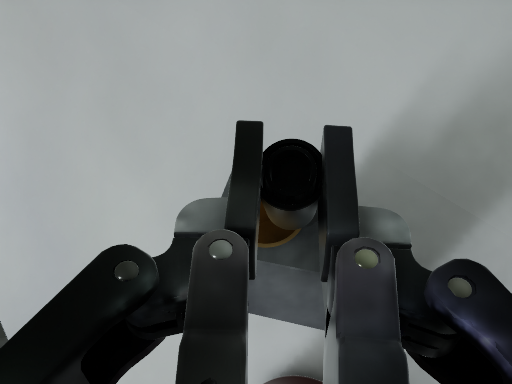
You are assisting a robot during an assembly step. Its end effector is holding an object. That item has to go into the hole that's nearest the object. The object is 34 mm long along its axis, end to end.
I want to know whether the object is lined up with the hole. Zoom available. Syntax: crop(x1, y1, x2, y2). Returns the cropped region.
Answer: crop(150, 60, 390, 300)
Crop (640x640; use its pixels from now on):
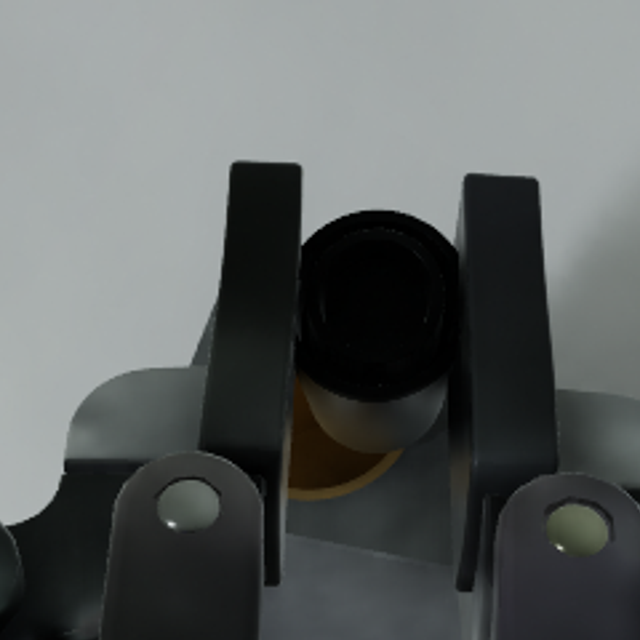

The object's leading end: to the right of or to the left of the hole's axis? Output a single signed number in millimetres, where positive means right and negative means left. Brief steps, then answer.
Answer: Leading end at (376, 385), hole at (316, 409)
Gap along the axis ≈ 3.5 mm
Pushed straight in, it lands at (378, 402)
Its miss has a component of 62.5 px right
Scale that way ≈ 8.27 px/mm
Offset = 62.5 / 8.27 = 7.6 mm
Answer: +7.6

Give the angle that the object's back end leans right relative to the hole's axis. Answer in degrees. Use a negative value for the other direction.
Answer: +2

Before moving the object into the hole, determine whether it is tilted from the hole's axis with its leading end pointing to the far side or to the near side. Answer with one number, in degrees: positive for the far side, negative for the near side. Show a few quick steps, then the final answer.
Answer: Leading end at (376, 385)
30 mm back along its center line: (377, 306)
If it were straight, that would be at (349, 219)
The difference has a component of 78.5 px to the near side
At about 7.59 px/mm, that's 78.5 / 7.59 = 10.3 mm
Its back end leans asin(10.3 / 30) = 20° that way, so its leading end points to the far side
Answer: +20
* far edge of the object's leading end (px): (363, 319)
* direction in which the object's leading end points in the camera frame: [0.06, 0.29, 0.96]
